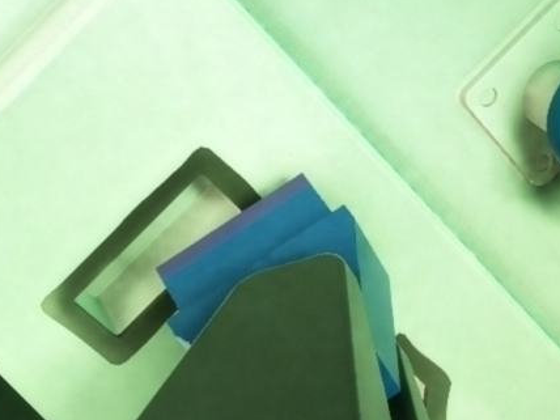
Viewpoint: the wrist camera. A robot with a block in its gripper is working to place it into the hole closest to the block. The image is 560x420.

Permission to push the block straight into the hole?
Not yet. Swing the block's back end 11° toward the top of the picture, pivoting on its leading end. Turn it 10° anticlockwise, as seen from its back end. Move the block 8.1 mm to the left and 2.3 mm toward the bottom of the picture. Then guide it straight in.

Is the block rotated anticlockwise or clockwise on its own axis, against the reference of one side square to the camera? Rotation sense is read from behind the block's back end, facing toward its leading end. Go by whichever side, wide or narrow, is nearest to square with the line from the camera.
Anticlockwise

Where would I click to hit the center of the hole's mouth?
[159, 257]

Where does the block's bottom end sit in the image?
[242, 239]

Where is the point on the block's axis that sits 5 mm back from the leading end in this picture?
[258, 266]

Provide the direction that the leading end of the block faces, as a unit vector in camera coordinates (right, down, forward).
[-0.36, -0.56, 0.74]

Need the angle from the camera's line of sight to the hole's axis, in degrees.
29°

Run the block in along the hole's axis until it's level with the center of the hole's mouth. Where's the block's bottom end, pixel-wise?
[231, 226]

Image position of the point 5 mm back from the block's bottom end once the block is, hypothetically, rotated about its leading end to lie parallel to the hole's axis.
[257, 258]
